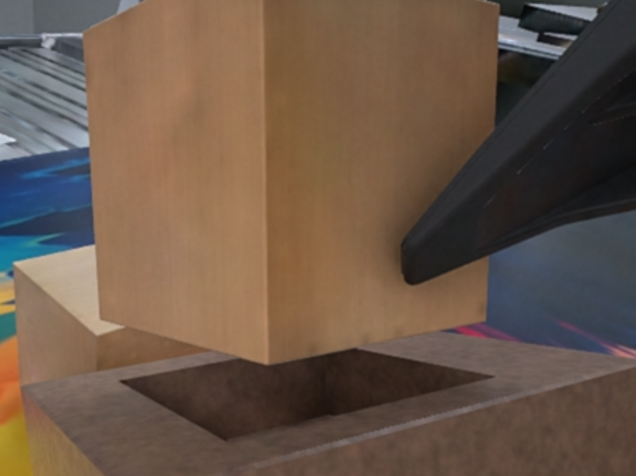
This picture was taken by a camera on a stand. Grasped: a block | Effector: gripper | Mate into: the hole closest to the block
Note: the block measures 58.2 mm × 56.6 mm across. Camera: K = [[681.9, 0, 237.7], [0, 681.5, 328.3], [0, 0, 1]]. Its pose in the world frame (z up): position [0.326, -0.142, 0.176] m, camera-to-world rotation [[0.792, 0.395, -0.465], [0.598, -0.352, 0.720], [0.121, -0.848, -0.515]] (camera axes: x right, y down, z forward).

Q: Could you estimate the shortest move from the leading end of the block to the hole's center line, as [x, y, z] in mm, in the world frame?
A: [0.1, -0.1, 0.1]
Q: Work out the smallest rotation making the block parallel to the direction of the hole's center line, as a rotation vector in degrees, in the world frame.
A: [1, -4, 1]
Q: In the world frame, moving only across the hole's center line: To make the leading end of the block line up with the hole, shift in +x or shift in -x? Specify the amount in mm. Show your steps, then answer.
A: Move right ≈ 0.0 mm, along [0.79, 0.57, 0.22]
Move away from the camera ≈ -0.2 mm, along [-0.48, 0.80, -0.37]
x: 0.0 × 0.79 + -0.2 × -0.48 = 0.1 mm
Final answer: 0.1 mm +x
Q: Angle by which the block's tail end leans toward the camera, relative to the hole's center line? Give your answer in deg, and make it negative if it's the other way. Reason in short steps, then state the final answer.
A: Leading end at (284, 321)
50 mm back along its center line: (281, 69)
If it were straight, that would be at (263, 72)
The difference has a component of 1.4 px toward the camera
At about 1.1 px/mm, that's 1.4 / 1.1 = 1.3 mm
Its tail end leans asin(1.3 / 50) = 1° that way, so its leading end points away from the camera
Final answer: 1
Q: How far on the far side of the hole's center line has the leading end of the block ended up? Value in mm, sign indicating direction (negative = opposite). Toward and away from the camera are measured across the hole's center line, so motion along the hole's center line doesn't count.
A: 0.2
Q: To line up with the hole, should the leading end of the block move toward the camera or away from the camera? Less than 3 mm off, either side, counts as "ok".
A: ok
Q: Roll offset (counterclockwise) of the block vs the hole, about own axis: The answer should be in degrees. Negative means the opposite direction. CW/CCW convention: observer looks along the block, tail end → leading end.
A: 10
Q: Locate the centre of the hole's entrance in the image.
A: (289, 378)
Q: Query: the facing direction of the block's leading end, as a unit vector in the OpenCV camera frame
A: [0.02, 0.98, 0.18]
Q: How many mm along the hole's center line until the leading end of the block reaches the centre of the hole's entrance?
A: 12.4 mm
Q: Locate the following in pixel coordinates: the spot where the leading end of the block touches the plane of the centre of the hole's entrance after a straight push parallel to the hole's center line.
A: (288, 378)
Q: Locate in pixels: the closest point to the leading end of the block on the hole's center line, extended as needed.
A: (284, 321)
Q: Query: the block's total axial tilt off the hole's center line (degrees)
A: 4
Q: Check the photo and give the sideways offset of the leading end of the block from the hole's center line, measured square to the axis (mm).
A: 0.2
